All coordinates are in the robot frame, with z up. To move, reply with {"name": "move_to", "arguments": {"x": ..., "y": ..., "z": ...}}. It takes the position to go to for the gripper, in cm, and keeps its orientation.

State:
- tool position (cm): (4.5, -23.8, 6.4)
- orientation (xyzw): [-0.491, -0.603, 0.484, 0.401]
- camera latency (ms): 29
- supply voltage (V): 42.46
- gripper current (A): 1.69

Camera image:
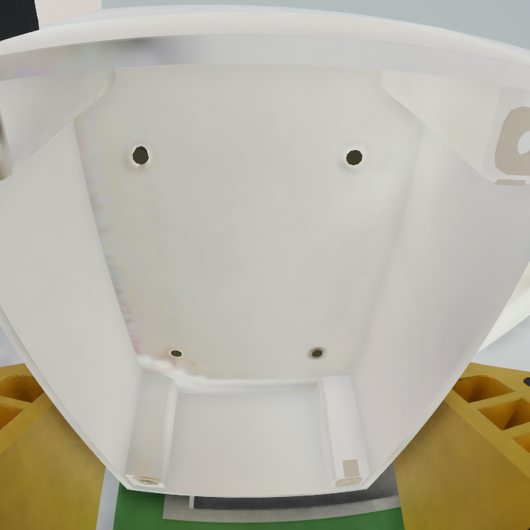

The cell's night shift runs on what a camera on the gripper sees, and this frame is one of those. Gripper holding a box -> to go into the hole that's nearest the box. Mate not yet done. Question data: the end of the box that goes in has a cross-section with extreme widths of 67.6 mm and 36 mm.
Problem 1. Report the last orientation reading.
[-0.491, -0.603, 0.484, 0.401]
